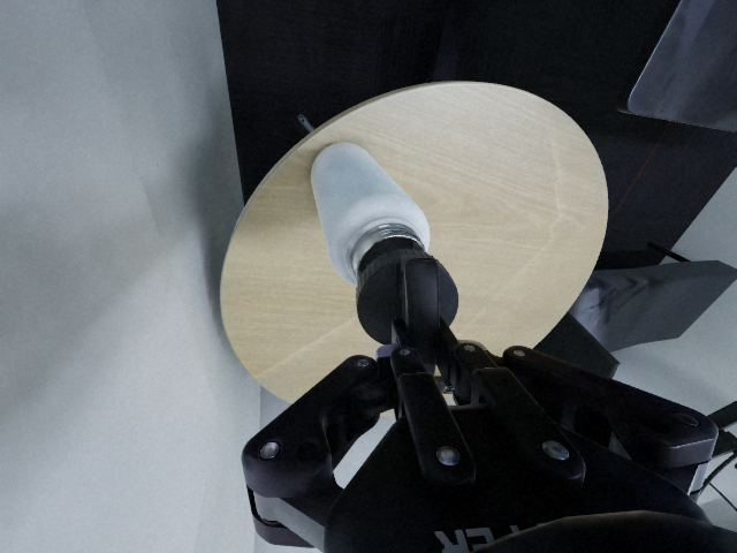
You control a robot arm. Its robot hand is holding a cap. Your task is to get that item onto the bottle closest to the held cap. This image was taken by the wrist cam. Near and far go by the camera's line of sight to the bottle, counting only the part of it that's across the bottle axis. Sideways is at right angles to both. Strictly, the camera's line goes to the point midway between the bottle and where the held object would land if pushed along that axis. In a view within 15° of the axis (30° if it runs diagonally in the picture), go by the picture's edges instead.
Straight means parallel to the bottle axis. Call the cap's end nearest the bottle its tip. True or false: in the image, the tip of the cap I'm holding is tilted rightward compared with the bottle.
True
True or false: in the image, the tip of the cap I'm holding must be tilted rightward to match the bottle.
False
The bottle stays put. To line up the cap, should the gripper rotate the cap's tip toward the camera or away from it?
Rotate the tip 15° toward the camera.
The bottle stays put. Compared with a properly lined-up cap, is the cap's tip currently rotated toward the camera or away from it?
The tip is rotated 15° away from the camera.
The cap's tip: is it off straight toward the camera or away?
Away, by 15°.
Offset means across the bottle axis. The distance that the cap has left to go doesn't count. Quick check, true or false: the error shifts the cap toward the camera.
False
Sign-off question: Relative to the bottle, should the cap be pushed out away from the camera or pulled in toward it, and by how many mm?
In toward the camera, 8.4 mm
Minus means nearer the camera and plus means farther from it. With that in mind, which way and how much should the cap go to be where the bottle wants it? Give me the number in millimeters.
-8.4 mm
